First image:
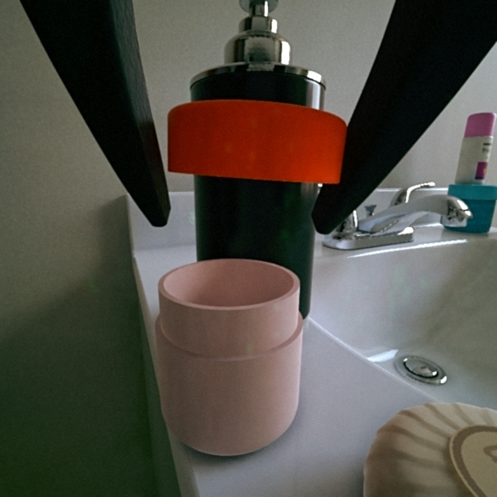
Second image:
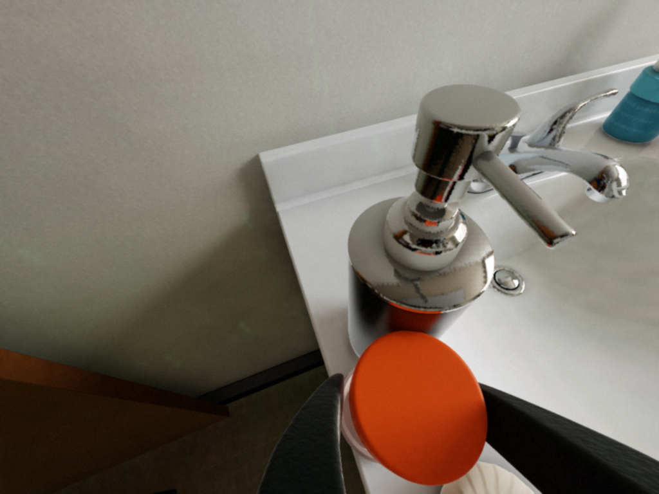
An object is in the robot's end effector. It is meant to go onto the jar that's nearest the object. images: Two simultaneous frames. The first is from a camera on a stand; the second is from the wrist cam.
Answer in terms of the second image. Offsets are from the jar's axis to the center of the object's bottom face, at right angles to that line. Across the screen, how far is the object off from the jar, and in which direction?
8 mm to the right
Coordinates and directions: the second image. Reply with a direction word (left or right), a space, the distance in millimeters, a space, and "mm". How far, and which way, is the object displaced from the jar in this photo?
right 8 mm
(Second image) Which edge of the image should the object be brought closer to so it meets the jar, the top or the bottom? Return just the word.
top
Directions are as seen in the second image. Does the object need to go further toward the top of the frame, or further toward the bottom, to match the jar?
Further toward the top
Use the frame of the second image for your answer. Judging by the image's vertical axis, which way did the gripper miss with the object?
Down
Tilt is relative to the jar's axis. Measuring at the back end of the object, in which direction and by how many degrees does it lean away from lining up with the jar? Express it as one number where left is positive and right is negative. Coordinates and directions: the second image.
-3.2°
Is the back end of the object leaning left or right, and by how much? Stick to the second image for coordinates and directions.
Right, 3.2°
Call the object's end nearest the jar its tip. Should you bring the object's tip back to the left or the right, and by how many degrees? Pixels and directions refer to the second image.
The right, 3.2°
